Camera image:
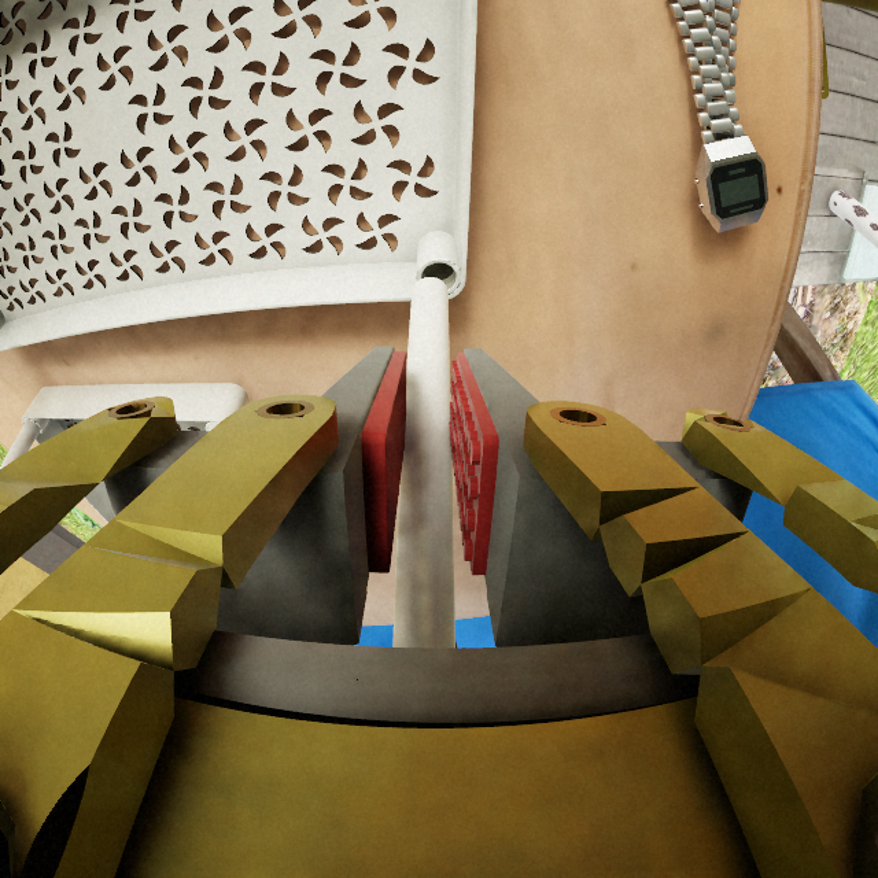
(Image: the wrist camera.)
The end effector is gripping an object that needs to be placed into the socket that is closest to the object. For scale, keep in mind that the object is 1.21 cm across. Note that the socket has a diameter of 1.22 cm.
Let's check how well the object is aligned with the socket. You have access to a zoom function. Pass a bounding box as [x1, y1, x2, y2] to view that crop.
[360, 230, 510, 380]
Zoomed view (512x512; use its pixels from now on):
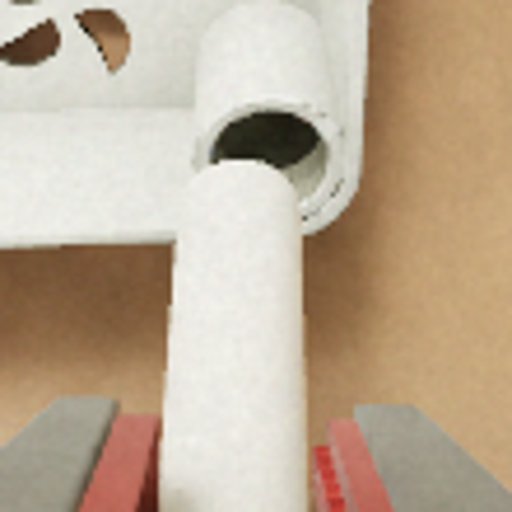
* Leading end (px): (239, 208)
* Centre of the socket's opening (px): (269, 163)
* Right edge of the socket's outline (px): (328, 162)
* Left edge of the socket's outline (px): (210, 165)
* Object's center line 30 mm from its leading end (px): (235, 408)
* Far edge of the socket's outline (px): (270, 213)
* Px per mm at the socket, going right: 9.5
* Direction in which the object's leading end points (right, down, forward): [0.00, -0.81, 0.59]
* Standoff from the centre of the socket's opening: 8.5 mm
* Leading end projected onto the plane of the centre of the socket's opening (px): (238, 166)

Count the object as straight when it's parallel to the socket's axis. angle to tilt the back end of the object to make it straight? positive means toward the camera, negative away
+3°

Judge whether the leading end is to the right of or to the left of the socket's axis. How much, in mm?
Left, 3.2 mm

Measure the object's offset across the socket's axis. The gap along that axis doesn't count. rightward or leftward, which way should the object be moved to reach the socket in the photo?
rightward

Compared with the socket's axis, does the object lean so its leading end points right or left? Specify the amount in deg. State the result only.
Right, 1°

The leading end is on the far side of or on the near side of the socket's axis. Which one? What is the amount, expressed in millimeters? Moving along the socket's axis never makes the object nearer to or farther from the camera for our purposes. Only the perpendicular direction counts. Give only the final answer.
Far side, 0.2 mm
